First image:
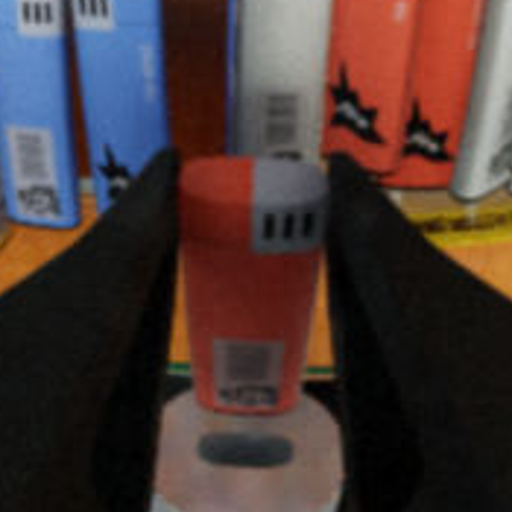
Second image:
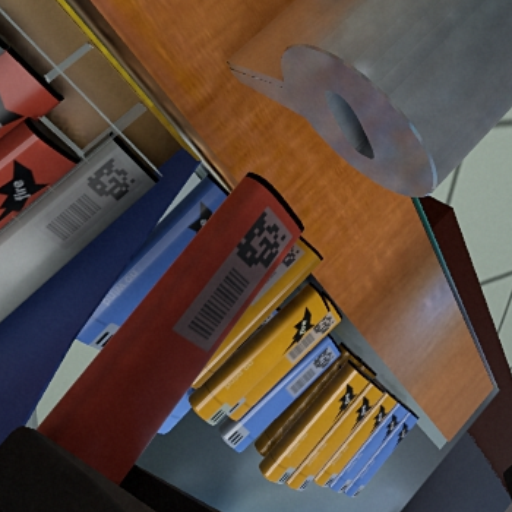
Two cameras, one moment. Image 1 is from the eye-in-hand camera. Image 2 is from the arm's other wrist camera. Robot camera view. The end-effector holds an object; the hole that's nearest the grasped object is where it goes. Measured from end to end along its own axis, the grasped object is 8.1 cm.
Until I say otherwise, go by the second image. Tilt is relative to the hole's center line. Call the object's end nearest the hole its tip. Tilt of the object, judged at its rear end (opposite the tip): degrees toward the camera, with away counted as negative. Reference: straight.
8°
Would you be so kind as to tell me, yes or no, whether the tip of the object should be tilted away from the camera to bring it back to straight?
No
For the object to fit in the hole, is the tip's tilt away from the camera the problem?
Yes
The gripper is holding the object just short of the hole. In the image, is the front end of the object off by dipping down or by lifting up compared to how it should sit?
up
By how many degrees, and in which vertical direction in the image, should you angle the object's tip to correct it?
8° down
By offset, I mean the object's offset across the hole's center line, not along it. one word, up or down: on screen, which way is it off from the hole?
down
